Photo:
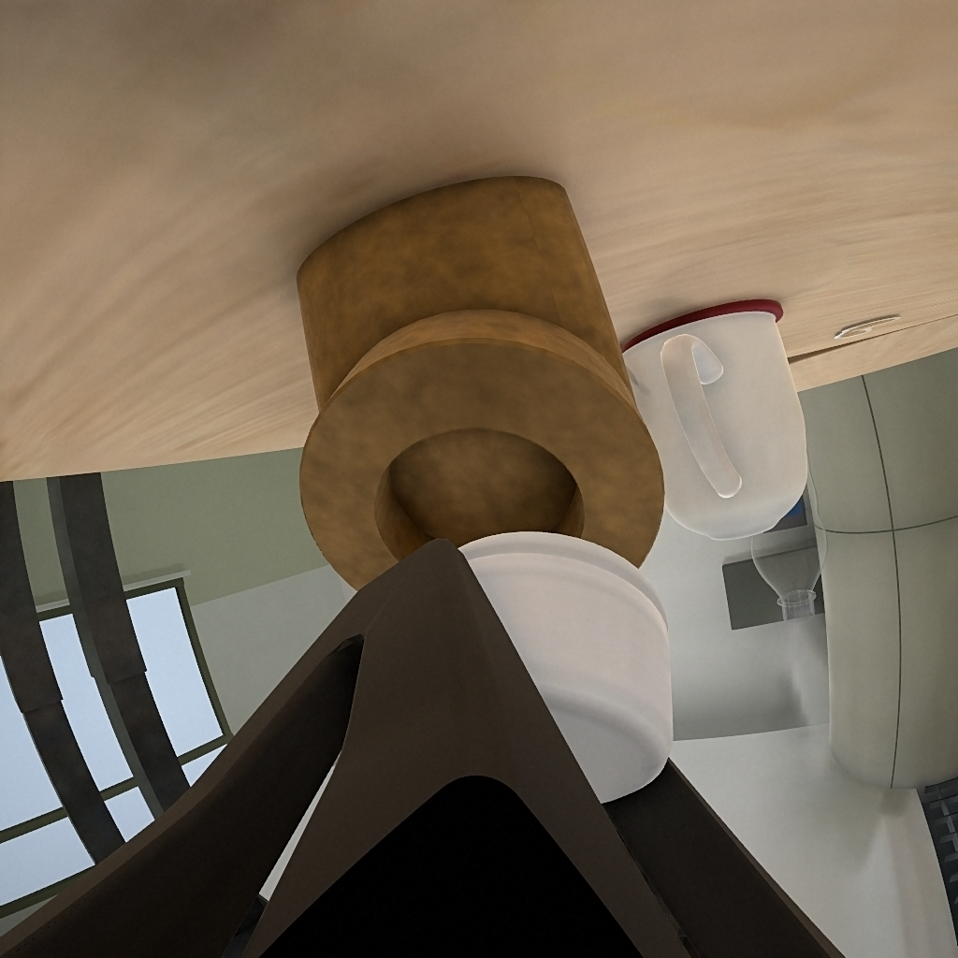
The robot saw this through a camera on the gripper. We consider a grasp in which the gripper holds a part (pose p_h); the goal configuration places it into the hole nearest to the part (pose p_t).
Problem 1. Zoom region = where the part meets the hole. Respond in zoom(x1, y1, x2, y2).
zoom(210, 280, 800, 870)
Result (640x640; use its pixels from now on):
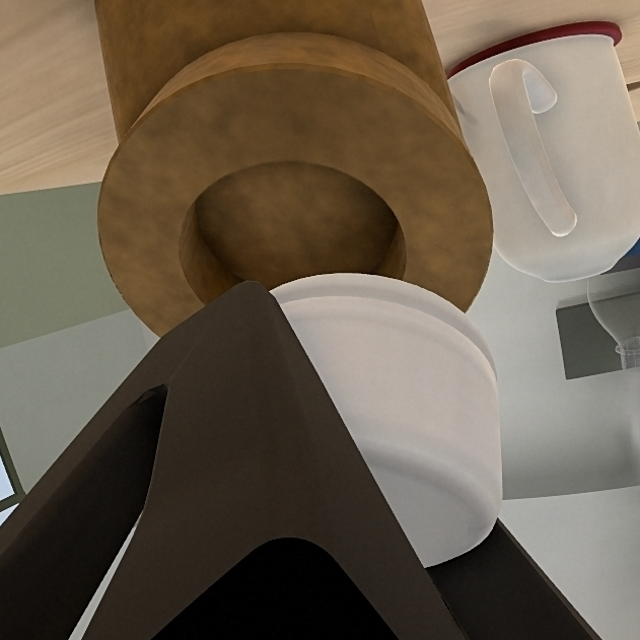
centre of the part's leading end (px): (361, 363)
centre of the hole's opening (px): (291, 262)
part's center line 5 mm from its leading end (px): (355, 395)
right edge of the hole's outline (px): (406, 265)
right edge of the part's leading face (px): (486, 377)
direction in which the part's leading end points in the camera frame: [0.21, -0.55, 0.81]
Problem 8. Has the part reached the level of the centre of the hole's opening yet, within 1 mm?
no
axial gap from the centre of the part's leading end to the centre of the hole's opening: 19.8 mm
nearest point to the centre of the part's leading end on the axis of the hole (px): (280, 363)
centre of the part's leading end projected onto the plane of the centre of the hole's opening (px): (356, 262)
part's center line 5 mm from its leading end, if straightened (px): (362, 396)
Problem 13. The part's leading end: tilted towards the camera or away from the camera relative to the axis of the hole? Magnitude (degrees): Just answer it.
0°
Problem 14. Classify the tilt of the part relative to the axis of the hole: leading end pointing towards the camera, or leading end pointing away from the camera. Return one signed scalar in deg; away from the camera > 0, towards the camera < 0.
0
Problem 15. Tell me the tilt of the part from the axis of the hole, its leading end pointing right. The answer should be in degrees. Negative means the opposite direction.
9
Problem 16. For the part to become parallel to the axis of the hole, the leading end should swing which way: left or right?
left
